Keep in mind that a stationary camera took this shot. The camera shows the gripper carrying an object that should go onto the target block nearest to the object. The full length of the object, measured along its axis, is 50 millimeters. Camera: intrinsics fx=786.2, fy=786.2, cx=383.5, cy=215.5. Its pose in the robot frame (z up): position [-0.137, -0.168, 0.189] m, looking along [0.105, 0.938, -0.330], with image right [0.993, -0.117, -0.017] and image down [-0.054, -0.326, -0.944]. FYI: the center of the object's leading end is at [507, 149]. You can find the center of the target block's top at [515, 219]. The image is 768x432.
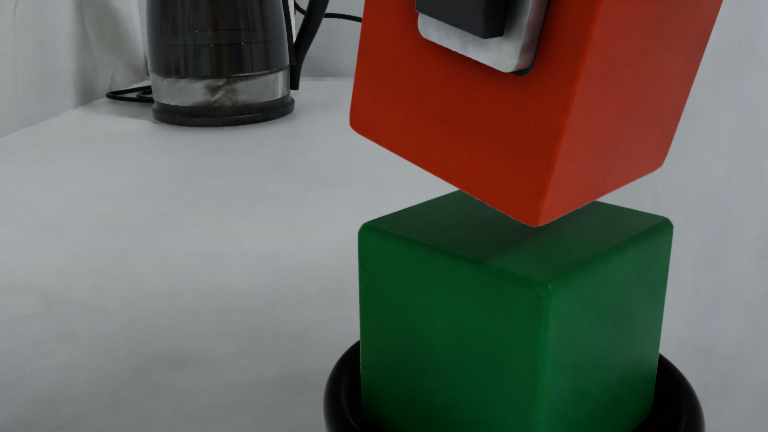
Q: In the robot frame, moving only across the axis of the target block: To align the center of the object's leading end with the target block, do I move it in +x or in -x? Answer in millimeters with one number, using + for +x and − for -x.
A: 2

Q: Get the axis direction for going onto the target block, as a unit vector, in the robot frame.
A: [0.00, 0.00, -1.00]

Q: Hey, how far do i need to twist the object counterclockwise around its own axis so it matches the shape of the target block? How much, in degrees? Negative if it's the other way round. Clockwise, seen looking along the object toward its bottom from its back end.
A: -1

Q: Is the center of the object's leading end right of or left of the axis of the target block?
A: Left

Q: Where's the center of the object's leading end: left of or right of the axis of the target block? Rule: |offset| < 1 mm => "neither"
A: Left

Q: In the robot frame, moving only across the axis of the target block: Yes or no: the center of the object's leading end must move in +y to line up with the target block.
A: No

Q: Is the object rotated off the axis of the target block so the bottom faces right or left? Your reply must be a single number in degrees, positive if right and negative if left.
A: -11

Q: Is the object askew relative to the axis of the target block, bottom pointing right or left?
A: Left

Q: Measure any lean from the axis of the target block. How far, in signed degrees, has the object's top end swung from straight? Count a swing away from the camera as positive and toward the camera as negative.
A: -9°

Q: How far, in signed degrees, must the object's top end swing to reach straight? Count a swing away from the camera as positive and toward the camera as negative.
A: +9°

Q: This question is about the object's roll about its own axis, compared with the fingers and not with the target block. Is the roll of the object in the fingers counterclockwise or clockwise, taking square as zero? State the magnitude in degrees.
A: Counterclockwise, 1°

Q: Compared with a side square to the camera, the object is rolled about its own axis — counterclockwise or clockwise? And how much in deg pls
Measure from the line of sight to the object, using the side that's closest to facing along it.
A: Clockwise, 31°

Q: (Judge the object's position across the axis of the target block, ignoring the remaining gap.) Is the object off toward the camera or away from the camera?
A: away from the camera

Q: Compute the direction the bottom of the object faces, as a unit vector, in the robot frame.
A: [-0.14, 0.19, -0.97]

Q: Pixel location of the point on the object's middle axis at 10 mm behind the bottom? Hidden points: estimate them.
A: [517, 105]

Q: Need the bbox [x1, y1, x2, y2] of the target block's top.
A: [353, 174, 678, 287]

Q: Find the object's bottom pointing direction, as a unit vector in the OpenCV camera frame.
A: [-0.14, 0.86, 0.49]

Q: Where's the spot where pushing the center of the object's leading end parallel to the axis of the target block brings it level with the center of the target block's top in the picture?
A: [504, 216]
